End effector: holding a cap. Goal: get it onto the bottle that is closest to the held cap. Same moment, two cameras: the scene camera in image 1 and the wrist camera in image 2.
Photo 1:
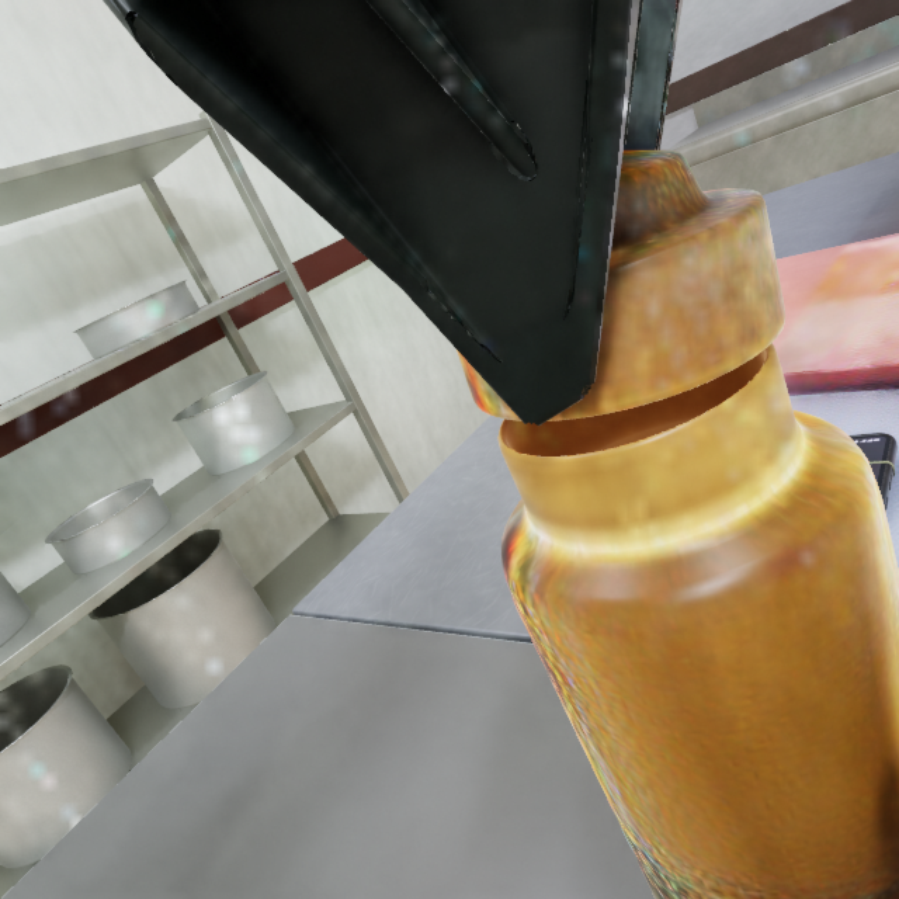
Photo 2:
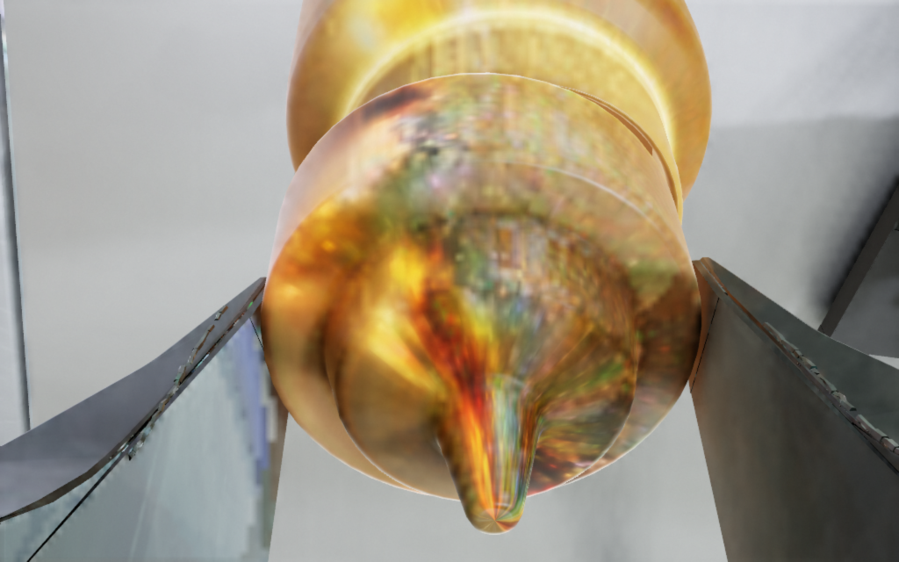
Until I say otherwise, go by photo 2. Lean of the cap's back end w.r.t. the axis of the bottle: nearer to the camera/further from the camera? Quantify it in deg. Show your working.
If it were straight, the cap would be seen about 38° from end-on
It's seen about 34° from end-on
Its back end leans 38 - 34 = 4° nearer to the camera, so its leading end points further from the camera
So: 4° nearer

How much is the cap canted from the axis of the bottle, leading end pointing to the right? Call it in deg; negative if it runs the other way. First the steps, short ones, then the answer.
Leading end at (477, 255)
30 mm back along its center line: (482, 393)
If it were straight, that would be at (487, 408)
The difference has a component of 3.1 px to the left
At about 8.25 px/mm, that's 3.1 / 8.25 = 0.4 mm
Its back end leans asin(0.4 / 30) = 1° that way, so its leading end points to the right
So: 1
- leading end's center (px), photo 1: (618, 353)
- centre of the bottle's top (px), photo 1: (624, 386)
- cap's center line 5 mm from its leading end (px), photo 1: (611, 328)
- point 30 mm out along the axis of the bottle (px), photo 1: (568, 229)
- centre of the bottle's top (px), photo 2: (509, 231)
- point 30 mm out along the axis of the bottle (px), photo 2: (525, 376)
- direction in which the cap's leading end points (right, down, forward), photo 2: [0.00, -0.57, 0.82]
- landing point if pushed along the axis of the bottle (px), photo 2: (475, 235)
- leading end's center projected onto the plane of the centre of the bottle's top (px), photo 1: (626, 375)

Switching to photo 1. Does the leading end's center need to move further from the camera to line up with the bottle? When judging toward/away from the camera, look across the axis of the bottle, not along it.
no

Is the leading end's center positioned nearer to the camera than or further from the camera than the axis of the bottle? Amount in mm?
4.9 mm further
